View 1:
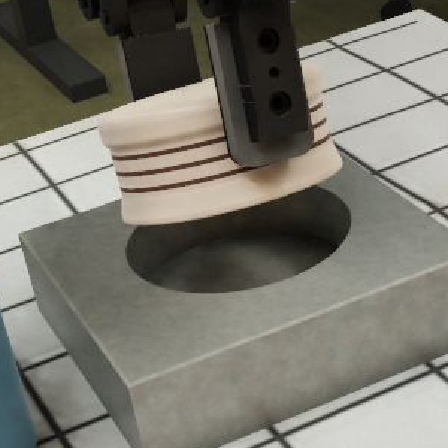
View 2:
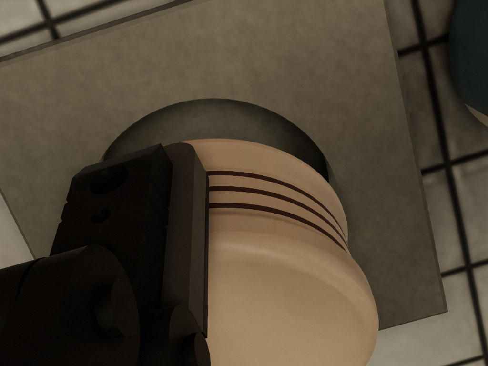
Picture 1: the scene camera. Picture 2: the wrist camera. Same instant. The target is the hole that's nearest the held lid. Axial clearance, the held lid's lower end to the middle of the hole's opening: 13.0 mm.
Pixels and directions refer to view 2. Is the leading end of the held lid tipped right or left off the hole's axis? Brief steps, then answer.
Leading end at (211, 249)
30 mm back along its center line: (219, 359)
If it were straight, that would be at (209, 325)
The difference has a component of 10.8 px right
At about 5.2 px/mm, that's 10.8 / 5.2 = 2.1 mm
Its tail end leans asin(2.1 / 30) = 4° that way, so its leading end points left
=> Left

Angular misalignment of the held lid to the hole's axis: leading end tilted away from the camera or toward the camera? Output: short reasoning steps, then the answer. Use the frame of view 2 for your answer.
If it were straight, the held lid would be seen about 28° from end-on
It's seen about 46° from end-on
Its tail end leans 46 - 28 = 18° away from the camera, so its leading end points toward the camera
=> Toward
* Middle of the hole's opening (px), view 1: (238, 232)
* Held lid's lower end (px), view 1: (233, 192)
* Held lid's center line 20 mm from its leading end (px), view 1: (215, 124)
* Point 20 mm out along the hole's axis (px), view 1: (226, 171)
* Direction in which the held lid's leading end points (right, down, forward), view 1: [0.25, 0.95, 0.20]
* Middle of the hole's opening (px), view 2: (214, 224)
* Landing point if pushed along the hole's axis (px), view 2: (212, 225)
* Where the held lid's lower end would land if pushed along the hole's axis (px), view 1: (240, 231)

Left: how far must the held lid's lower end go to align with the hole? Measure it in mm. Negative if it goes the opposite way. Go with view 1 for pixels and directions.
+0.7

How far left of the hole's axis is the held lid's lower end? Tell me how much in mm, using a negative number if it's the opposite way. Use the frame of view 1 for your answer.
-0.7
